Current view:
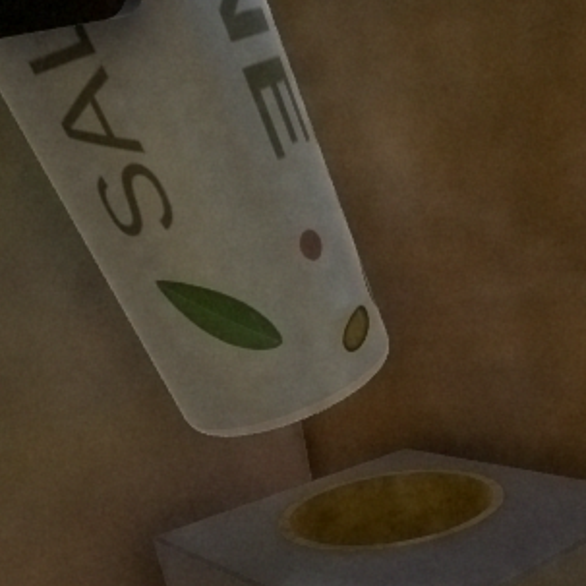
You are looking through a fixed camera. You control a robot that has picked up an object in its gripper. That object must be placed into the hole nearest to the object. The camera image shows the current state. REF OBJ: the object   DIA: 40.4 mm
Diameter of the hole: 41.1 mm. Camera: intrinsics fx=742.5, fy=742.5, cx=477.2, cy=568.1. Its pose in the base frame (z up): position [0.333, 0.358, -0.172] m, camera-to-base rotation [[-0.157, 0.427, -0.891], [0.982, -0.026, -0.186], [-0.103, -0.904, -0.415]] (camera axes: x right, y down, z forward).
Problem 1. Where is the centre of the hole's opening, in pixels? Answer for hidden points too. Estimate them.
(391, 504)
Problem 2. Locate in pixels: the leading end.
(291, 384)
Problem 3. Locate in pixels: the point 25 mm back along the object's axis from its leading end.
(230, 250)
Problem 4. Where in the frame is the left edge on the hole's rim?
(288, 521)
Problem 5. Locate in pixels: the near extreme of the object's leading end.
(298, 424)
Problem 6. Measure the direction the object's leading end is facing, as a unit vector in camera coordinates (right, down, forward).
[0.27, 0.76, 0.60]
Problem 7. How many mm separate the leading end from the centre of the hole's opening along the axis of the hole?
25.2 mm
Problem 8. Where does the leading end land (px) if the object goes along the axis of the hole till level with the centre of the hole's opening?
(317, 509)
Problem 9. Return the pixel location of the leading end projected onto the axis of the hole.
(371, 377)
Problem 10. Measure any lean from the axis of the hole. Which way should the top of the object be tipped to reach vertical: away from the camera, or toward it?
away
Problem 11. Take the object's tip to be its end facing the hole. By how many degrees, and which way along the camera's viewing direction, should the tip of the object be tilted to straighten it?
11° toward the camera
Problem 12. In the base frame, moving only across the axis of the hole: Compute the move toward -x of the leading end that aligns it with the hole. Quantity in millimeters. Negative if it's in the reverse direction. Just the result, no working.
0.7
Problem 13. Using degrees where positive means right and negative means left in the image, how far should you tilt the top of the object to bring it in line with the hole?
12°
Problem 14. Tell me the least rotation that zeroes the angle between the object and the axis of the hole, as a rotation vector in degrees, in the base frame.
[-8, -15, 0]
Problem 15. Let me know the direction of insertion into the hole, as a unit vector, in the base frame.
[0.00, 0.00, -1.00]
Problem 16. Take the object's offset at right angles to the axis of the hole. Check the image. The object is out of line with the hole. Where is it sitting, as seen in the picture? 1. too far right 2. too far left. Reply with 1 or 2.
2
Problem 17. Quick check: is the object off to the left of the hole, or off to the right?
It's off to the left.
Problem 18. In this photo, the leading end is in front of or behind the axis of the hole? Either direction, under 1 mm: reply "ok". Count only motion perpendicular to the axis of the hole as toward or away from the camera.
behind
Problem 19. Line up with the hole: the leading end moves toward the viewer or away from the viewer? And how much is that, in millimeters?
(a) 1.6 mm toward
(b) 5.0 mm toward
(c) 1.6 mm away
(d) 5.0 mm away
b
